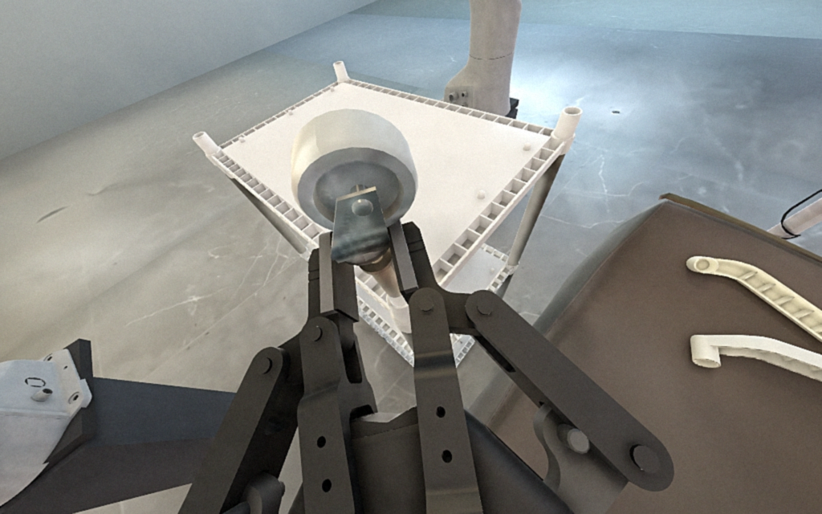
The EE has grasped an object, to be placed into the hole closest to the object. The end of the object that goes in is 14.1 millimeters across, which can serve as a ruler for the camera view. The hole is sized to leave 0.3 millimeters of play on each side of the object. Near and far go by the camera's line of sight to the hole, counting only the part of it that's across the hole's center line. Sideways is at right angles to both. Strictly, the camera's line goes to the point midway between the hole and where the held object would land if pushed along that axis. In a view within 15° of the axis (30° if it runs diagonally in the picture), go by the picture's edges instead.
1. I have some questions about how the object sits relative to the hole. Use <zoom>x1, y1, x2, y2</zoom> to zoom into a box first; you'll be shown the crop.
<zoom>360, 220, 460, 320</zoom>
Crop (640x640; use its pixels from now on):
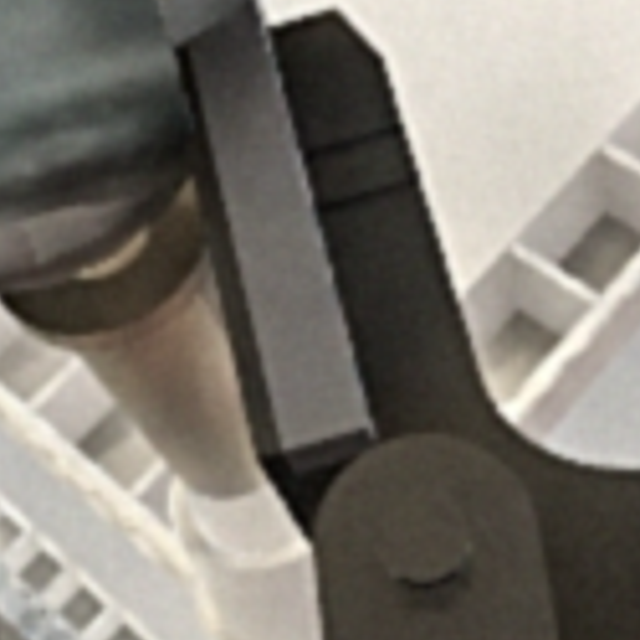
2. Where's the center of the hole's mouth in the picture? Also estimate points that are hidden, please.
(257, 486)
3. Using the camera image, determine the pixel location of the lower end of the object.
(235, 447)
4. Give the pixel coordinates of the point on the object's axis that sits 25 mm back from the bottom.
(187, 359)
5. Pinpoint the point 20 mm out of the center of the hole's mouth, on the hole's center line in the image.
(221, 400)
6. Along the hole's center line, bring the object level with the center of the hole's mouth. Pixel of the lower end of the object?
(240, 459)
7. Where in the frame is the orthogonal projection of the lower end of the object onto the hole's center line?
(252, 474)
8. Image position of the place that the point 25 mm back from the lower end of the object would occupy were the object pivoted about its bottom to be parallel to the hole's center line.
(185, 331)
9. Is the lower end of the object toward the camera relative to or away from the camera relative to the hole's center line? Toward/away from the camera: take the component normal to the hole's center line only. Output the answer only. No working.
away
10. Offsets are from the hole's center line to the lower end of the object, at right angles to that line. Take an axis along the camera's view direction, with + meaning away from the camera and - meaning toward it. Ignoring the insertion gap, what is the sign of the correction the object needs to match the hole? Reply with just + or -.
-
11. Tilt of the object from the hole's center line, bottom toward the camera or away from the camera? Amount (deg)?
away, 7 degrees
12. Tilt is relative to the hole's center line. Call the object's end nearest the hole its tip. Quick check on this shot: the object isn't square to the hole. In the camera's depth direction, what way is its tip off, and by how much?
Away from the camera, 7°
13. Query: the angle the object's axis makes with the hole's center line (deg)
7 degrees
